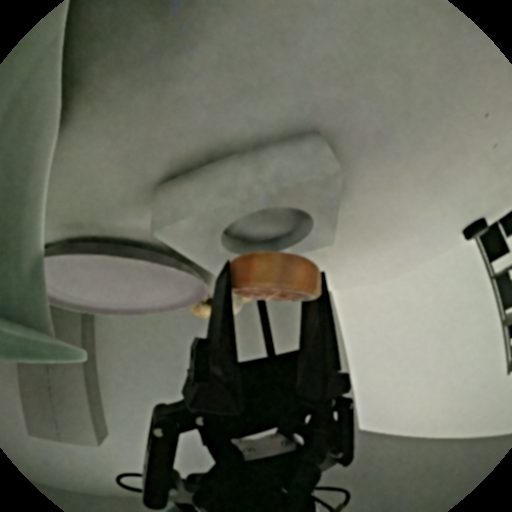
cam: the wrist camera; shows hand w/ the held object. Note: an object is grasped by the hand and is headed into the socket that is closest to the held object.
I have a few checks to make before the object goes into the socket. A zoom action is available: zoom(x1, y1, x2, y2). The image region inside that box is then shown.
zoom(150, 160, 330, 340)
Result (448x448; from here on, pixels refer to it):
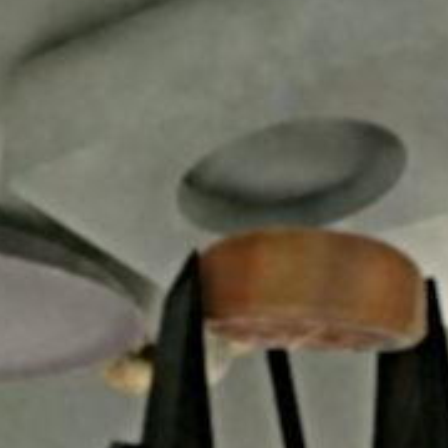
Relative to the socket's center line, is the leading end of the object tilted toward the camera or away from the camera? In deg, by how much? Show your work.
If it were straight, the object would be seen about 70° from end-on
It's seen about 74° from end-on
Its rear end leans 74 - 70 = 4° away from the camera, so its leading end points toward the camera
Final answer: Toward, 4 degrees
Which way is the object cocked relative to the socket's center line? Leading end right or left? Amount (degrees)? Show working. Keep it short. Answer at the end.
Leading end at [309, 255]
20 mm back along its center line: [304, 337]
If it were straight, that would be at [327, 334]
The difference has a component of 22.9 px left
At about 4.33 px/mm, that's 22.9 / 4.33 = 5.3 mm
Its rear end leans asin(5.3 / 20) = 15° that way, so its leading end points right
Final answer: Right, 15 degrees
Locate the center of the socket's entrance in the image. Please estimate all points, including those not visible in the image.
[294, 187]
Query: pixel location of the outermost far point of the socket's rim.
[304, 232]
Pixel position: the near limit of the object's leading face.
[300, 221]
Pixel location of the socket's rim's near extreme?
[278, 123]
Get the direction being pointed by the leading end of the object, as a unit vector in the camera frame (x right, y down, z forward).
[0.08, -0.95, 0.30]
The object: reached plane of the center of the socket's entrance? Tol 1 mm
No
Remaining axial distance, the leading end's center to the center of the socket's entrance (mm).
18.3 mm
